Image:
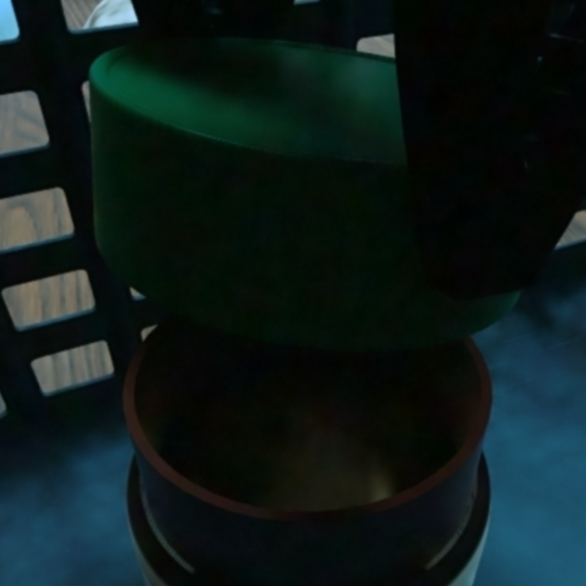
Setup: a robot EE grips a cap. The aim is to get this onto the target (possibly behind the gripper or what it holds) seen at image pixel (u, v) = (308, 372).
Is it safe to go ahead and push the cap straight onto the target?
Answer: Not yet. Swing the cap's upper end 7.3° left and 7.4° to the near side, pivoting on its leading end. Move the cap 1.0 mm left and 15.1 mm to the near side. Then slide it straight on.
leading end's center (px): (313, 237)
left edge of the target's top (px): (124, 374)
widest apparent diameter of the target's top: 369 px
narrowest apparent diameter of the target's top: 247 px
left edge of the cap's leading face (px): (101, 213)
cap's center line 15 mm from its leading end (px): (325, 144)
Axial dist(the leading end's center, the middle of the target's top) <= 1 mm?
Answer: no
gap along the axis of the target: 16.0 mm
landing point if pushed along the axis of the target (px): (313, 316)
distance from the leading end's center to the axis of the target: 15.1 mm
